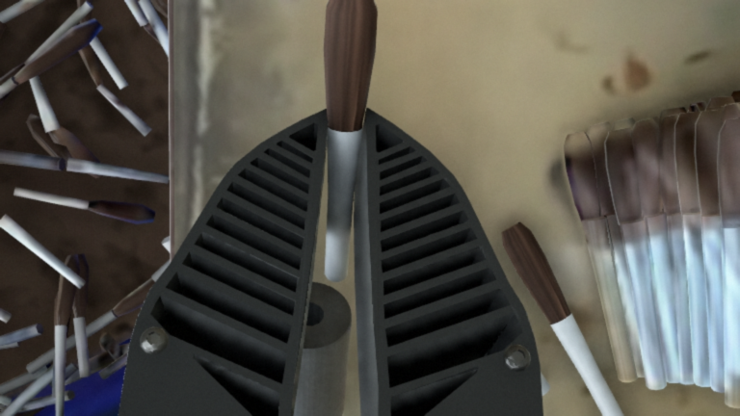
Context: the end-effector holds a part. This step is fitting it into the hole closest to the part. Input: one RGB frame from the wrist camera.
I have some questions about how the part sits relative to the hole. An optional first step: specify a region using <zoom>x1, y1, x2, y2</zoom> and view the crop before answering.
<zoom>190, 130, 440, 380</zoom>
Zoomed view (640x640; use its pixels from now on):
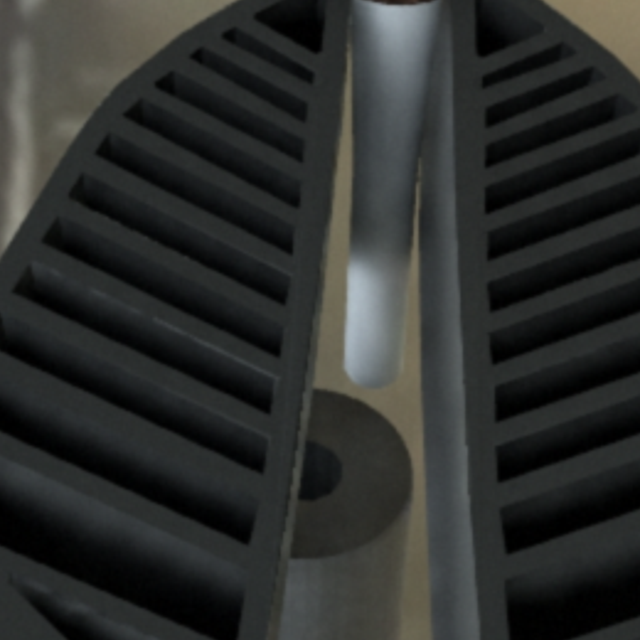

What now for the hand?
Tilt the part's tail end 4° away from the camera, pivoting on its leading end. Shift the part 4.9 mm left and 8.4 mm toward the camera. Then push it straight in.
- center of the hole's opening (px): [304, 470]
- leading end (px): [373, 366]
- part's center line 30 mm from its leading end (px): [388, 97]
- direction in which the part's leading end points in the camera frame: [-0.06, 0.66, 0.75]
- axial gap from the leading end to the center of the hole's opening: 2.6 mm
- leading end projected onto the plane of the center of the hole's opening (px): [372, 388]
